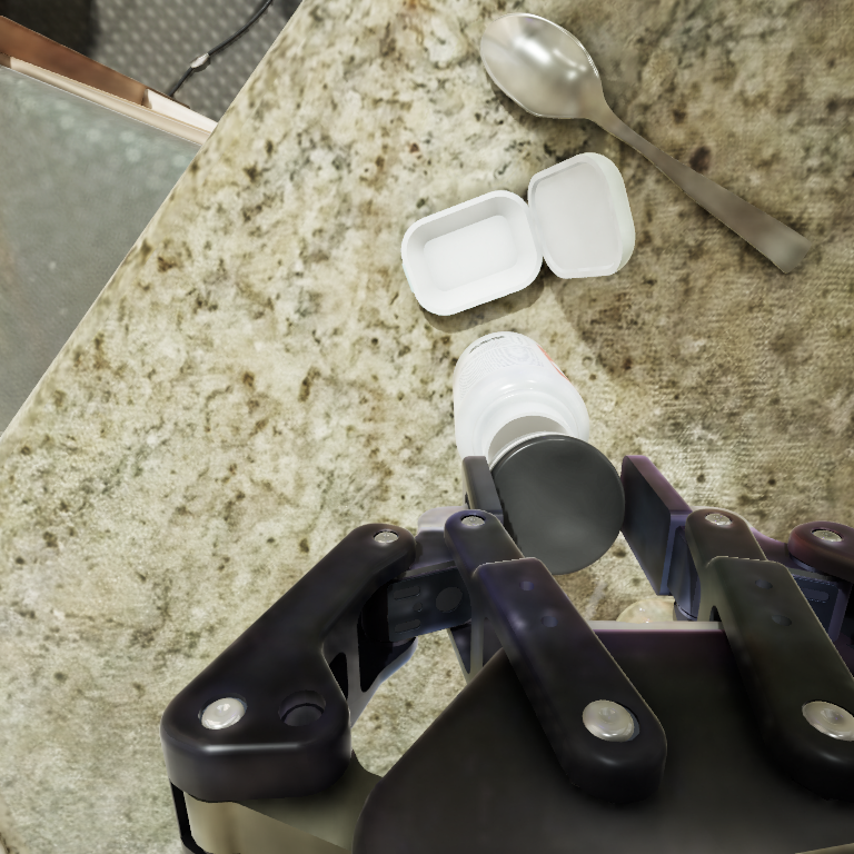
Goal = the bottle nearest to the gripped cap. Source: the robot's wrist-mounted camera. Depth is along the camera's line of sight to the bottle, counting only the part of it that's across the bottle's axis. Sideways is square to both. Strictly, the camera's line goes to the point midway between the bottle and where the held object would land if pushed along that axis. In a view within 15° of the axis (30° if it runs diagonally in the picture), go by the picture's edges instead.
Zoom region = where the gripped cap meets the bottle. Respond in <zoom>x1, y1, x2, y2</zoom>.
<zoom>440, 340, 680, 580</zoom>
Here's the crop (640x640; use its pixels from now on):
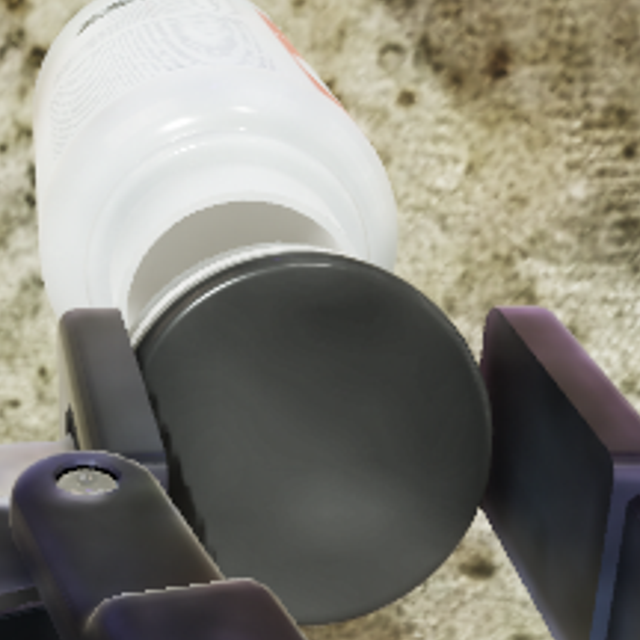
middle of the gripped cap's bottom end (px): (279, 417)
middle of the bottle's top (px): (241, 310)
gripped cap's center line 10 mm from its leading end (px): (296, 435)
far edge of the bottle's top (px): (281, 417)
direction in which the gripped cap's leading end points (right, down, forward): [0.02, -0.08, 1.00]
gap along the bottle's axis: 22.5 mm
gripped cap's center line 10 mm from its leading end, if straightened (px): (294, 458)
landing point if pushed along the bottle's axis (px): (250, 339)
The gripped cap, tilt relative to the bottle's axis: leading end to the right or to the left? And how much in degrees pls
left, 6°
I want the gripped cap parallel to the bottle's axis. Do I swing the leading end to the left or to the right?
right
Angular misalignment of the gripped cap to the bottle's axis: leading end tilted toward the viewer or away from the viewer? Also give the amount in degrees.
away, 13°
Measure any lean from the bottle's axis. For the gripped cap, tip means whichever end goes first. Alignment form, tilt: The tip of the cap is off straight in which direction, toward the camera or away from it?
The tip is off straight by 13° away from the camera.
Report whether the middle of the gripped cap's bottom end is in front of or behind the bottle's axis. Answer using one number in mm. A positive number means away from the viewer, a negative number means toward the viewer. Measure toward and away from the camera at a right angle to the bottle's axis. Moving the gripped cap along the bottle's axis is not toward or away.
4.2
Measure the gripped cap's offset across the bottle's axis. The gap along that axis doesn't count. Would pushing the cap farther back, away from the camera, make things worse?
Yes
